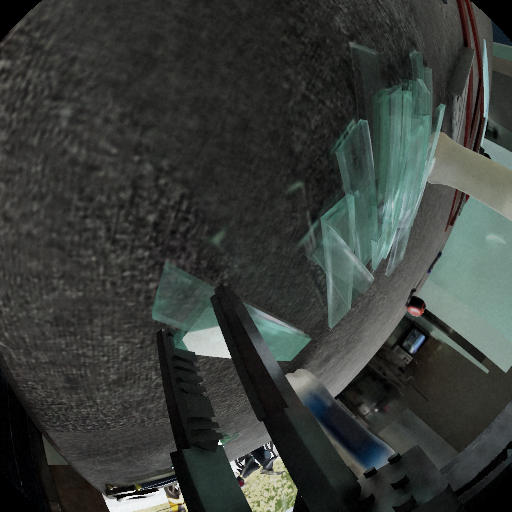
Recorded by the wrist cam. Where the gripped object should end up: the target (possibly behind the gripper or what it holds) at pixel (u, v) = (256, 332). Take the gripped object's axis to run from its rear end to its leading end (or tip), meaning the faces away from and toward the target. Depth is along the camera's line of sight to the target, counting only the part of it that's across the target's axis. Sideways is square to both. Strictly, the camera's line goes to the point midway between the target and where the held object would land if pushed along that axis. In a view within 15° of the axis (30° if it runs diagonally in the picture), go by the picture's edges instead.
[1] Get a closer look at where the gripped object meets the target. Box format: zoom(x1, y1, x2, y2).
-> zoom(70, 190, 350, 470)
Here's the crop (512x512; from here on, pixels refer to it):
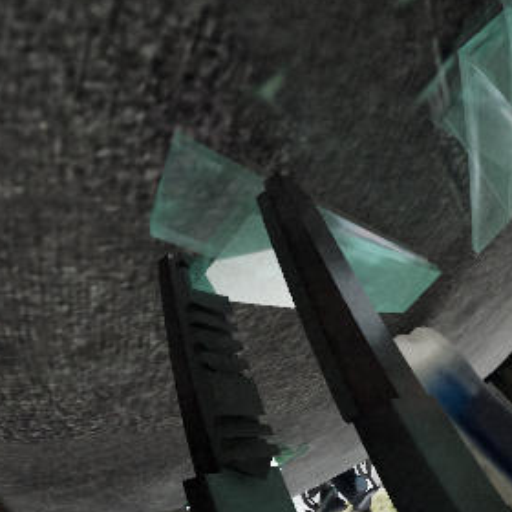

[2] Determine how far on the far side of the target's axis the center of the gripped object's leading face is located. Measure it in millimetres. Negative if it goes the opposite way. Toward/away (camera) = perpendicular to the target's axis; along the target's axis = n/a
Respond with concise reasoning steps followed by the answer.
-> Leading end at [353, 275], target at [340, 260]
Gap along the axis ≈ 6.9 mm
Pushed straight on, it lands at [341, 260]
Its miss has a component of 0.2 px away from the camera
Scale that way ≈ 1.48 px/mm
Offset = 0.2 / 1.48 = 0.1 mm
=> 0.1

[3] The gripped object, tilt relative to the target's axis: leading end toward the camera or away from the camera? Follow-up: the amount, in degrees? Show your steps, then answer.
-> Leading end at [353, 275]
10 mm back along its center line: [373, 298]
If it were straight, that would be at [373, 298]
The difference has a component of 0.8 px away from the camera
At about 1.2 px/mm, that's 0.8 / 1.2 = 0.7 mm
Its rear end leans asin(0.7 / 10) = 4° that way, so its leading end points toward the camera
=> Toward, 4°

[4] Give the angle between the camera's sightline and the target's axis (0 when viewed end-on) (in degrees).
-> 62°

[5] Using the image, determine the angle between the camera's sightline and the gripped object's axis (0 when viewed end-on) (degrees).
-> 69°

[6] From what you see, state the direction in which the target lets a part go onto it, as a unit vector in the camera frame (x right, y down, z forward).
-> [-0.56, -0.49, 0.67]

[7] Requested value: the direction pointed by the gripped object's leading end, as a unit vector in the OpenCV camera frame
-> [-0.58, -0.53, 0.62]

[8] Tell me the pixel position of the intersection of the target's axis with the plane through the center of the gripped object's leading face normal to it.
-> [353, 275]

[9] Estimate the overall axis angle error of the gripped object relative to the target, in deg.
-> 4°
